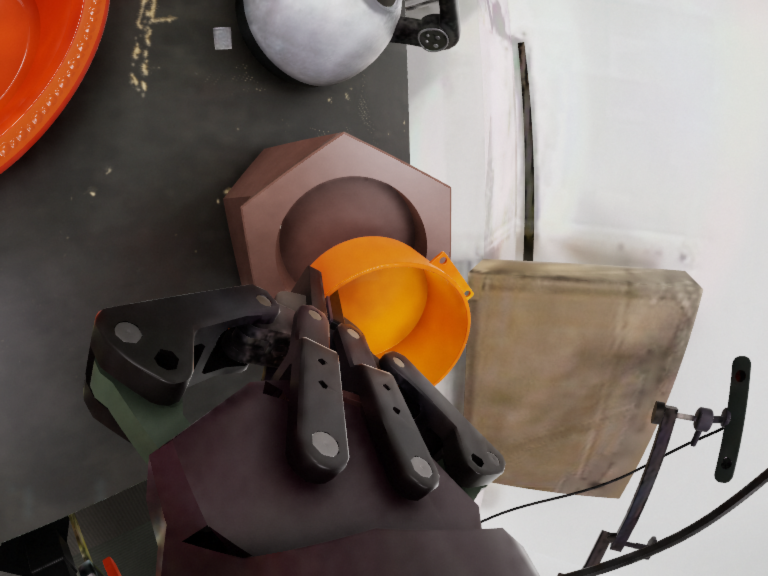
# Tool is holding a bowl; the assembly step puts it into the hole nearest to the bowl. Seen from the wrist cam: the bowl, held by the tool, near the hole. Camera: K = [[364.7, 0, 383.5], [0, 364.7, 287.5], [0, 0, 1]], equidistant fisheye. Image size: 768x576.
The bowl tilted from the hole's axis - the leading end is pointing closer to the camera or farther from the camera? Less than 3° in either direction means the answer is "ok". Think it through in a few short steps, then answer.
If it were straight, the bowl would be seen about 27° from end-on
It's seen about 34° from end-on
Its back end leans 34 - 27 = 7° farther from the camera, so its leading end points closer to the camera
Final answer: Closer
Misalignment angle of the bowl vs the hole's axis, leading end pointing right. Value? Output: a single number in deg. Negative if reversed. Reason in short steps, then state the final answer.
Leading end at [363, 302]
30 mm back along its center line: [380, 332]
If it were straight, that would be at [372, 329]
The difference has a component of 6.2 px right
At about 2.08 px/mm, that's 6.2 / 2.08 = 3.0 mm
Its back end leans asin(3.0 / 30) = 6° that way, so its leading end points left
Final answer: -6
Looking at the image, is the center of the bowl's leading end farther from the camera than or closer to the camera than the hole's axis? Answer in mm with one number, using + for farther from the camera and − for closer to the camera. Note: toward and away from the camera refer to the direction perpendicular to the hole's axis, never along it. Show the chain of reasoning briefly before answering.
Leading end at [363, 302], hole at [352, 253]
Gap along the axis ≈ 13.6 mm
Pushed straight in, it lands at [360, 292]
Its miss has a component of 39.0 px farther from the camera
Scale that way ≈ 1.62 px/mm
Offset = 39.0 / 1.62 = 24.1 mm
Final answer: 24.1
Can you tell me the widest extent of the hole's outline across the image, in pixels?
153
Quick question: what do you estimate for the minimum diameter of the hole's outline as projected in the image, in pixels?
144
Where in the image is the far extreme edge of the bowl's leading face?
[379, 351]
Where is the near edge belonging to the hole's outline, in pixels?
[329, 179]
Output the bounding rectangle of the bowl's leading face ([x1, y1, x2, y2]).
[294, 236, 427, 357]
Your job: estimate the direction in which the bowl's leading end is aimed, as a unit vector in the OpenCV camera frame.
[-0.31, -0.46, 0.83]
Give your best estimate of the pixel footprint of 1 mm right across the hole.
1.8
